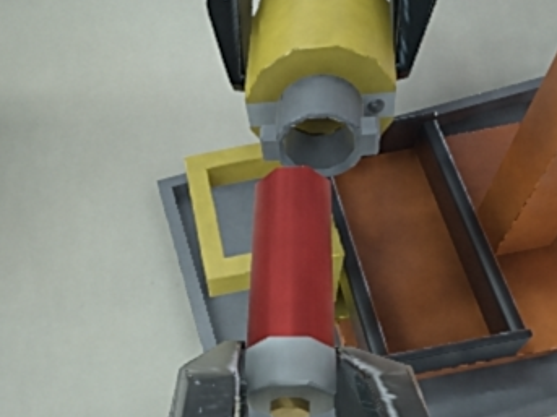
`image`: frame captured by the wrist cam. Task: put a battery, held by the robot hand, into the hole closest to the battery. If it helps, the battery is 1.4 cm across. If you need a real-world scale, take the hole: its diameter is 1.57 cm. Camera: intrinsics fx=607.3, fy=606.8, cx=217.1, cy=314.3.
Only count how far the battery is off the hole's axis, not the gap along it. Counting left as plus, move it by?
-5 mm
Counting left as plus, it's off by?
5 mm
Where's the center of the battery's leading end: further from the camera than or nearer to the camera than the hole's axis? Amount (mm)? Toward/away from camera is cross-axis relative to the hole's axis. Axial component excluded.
nearer, 10 mm
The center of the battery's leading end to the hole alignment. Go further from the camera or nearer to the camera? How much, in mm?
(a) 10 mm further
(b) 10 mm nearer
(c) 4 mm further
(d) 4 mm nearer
a
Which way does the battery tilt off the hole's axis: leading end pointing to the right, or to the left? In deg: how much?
left, 1 degree
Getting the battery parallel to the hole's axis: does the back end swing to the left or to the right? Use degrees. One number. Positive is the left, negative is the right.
1
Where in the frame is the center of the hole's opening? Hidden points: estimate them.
[319, 147]
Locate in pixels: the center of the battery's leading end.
[293, 190]
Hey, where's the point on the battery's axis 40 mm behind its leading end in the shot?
[290, 380]
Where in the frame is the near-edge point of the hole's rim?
[320, 118]
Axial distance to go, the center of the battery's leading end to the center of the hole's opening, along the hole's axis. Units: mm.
22 mm
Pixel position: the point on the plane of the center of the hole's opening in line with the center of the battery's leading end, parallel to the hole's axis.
[296, 111]
